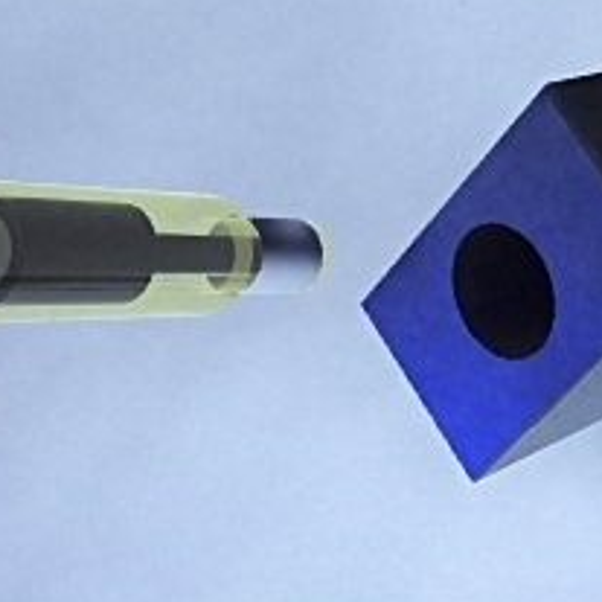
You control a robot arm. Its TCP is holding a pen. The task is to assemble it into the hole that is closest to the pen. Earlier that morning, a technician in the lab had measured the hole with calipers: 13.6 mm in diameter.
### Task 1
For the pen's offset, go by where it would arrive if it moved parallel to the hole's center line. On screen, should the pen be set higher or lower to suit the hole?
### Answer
lower
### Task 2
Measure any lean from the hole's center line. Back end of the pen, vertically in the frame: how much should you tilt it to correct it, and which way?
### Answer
11.0°, down
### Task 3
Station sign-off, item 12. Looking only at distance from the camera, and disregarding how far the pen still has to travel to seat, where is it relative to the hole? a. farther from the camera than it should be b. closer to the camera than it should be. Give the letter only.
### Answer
a
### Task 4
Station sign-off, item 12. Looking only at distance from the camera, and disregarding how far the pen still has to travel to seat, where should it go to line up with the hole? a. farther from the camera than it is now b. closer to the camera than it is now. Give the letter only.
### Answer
b
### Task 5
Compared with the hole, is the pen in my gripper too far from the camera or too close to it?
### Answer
It's too far from the camera.
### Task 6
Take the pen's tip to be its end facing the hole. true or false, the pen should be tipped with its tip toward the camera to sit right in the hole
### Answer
true
